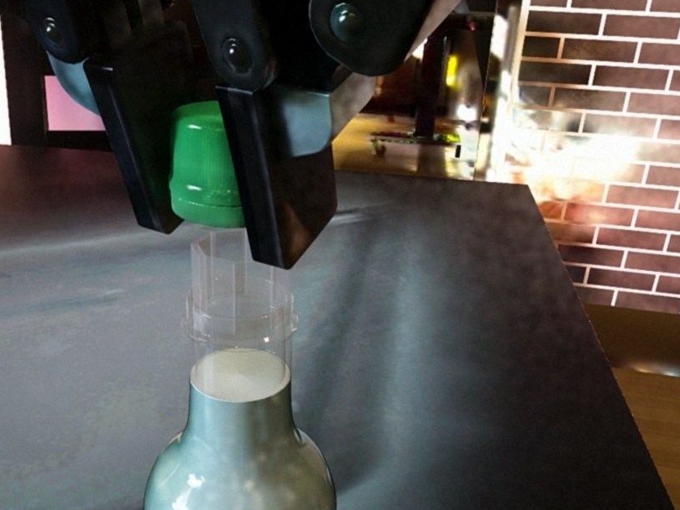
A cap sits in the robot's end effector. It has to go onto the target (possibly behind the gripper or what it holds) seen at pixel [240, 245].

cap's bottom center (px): (234, 207)
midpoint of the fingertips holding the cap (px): (236, 222)
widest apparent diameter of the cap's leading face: 124 px
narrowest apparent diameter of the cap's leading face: 39 px
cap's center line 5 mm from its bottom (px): (234, 184)
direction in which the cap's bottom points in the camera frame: [-0.04, 0.92, 0.38]
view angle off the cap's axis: 71.8°
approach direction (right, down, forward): [-0.03, 0.92, 0.38]
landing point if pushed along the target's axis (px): (234, 247)

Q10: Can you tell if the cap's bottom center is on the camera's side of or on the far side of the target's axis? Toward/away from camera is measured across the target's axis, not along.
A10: camera's side

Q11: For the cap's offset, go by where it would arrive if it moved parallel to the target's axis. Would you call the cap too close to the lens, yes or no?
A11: Yes
